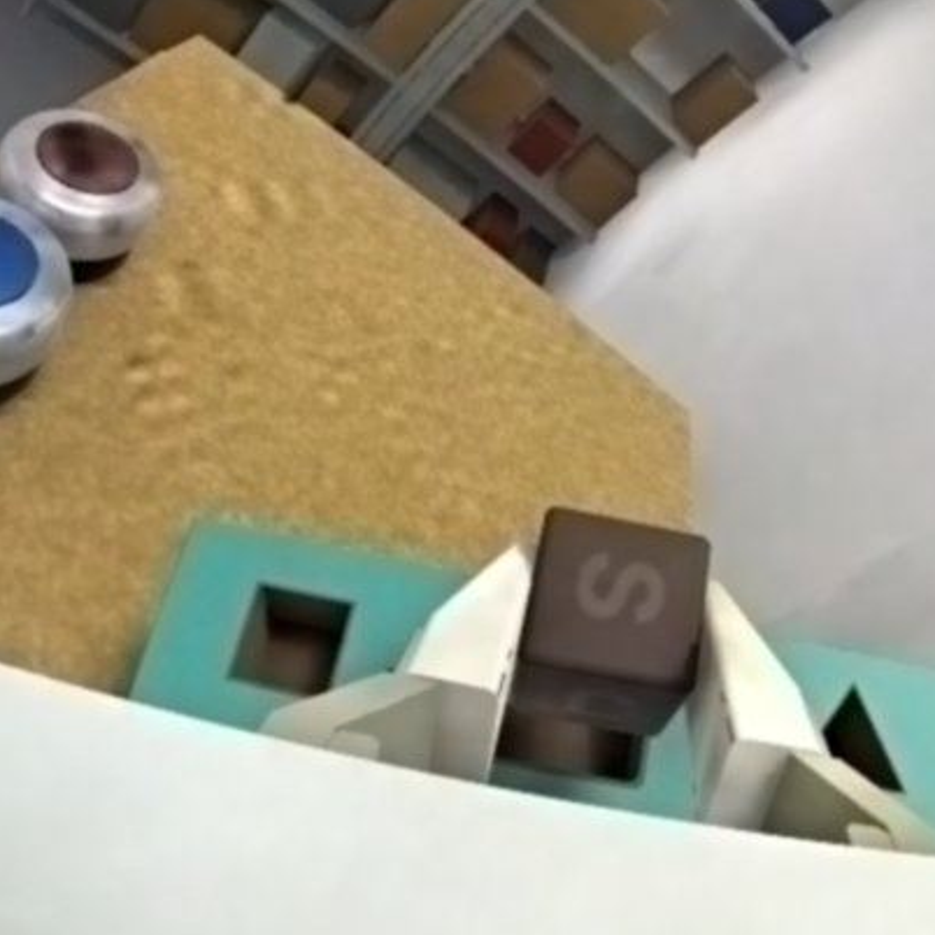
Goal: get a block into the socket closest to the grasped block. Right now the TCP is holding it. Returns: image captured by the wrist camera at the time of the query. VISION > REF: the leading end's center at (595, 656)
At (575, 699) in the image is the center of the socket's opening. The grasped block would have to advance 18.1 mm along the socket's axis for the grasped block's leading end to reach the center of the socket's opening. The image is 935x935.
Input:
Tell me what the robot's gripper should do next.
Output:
Move the block 1 mm to the left and 4 mm nearer to the camera. Then guide it straight in.

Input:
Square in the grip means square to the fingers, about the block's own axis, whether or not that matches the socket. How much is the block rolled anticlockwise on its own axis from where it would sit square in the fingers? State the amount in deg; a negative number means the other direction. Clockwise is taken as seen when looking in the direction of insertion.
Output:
0.6
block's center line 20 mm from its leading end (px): (609, 618)
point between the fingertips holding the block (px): (610, 598)
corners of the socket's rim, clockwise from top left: (517, 618), (656, 647), (637, 783), (488, 755)
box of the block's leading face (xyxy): [508, 576, 676, 740]
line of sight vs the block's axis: 22.4°
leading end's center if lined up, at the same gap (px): (585, 671)
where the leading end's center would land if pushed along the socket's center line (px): (584, 685)
